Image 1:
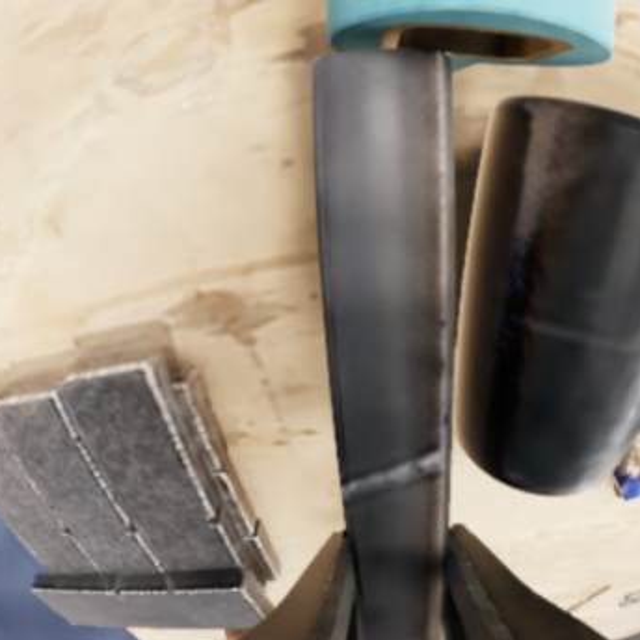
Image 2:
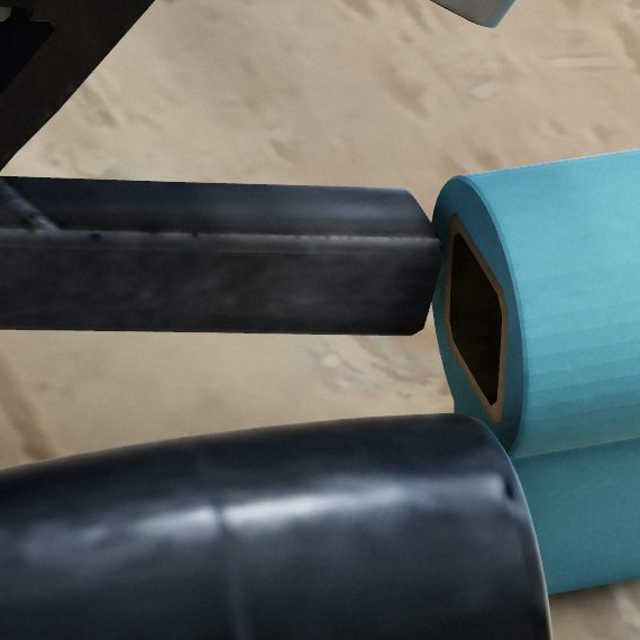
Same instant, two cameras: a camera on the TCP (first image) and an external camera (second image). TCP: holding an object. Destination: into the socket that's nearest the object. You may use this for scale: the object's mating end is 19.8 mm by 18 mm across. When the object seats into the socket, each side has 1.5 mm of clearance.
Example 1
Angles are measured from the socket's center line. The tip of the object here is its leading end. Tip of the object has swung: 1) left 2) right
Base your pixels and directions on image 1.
1
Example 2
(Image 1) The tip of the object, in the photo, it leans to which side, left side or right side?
left
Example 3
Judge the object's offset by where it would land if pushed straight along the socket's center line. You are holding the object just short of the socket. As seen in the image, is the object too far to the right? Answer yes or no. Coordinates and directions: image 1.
No
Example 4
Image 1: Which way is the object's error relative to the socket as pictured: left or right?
Left
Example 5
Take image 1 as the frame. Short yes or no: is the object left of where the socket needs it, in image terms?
Yes
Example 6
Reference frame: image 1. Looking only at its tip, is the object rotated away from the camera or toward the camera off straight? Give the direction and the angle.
Away from the camera, 11°
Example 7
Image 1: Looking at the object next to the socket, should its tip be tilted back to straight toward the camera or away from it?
Its tip should be tilted back toward the camera.
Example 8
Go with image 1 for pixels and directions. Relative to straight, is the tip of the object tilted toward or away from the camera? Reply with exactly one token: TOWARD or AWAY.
AWAY
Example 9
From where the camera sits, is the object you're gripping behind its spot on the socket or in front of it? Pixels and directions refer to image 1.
In front
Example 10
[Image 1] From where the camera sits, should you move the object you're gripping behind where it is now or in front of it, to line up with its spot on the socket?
Behind
